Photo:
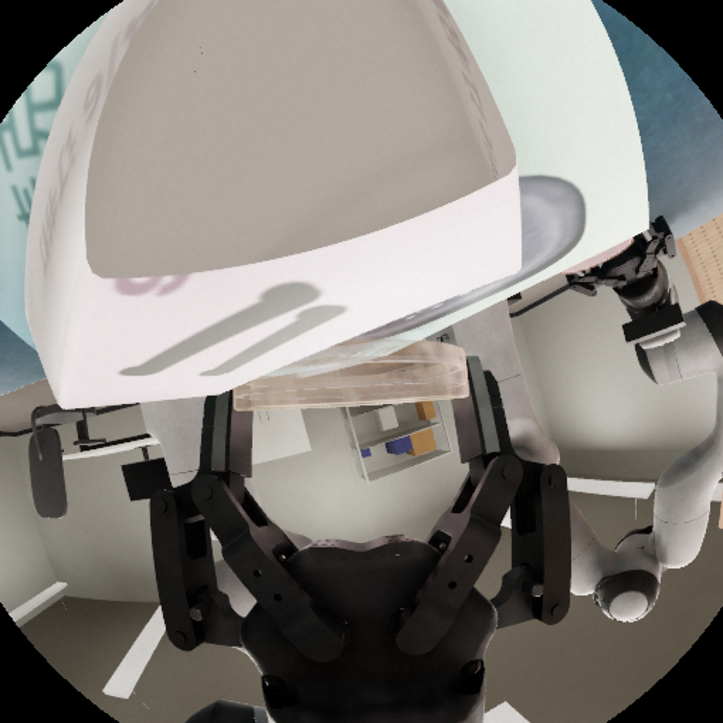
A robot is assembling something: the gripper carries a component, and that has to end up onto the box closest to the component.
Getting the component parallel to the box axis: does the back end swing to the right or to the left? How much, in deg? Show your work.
Leading end at [349, 364]
10 mm back along its center line: [350, 392]
If it were straight, that would be at [356, 391]
The difference has a component of 5.7 px to the left
At about 2.75 px/mm, that's 5.7 / 2.75 = 2.1 mm
Its back end leans asin(2.1 / 10) = 12° that way, so its leading end points to the right
So: Right, 12°
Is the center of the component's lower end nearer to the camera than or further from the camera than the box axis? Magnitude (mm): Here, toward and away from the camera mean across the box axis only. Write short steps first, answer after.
Leading end at [349, 364], box at [340, 313]
Gap along the axis ≈ 10.3 mm
Pushed straight on, it lands at [342, 338]
Its miss has a component of 24.1 px further from the camera
Scale that way ≈ 0.82 px/mm
Offset = 24.1 / 0.82 = 29.4 mm
So: Further, 29.4 mm
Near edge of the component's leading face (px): [341, 340]
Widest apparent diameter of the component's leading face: 231 px
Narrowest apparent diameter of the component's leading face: 36 px
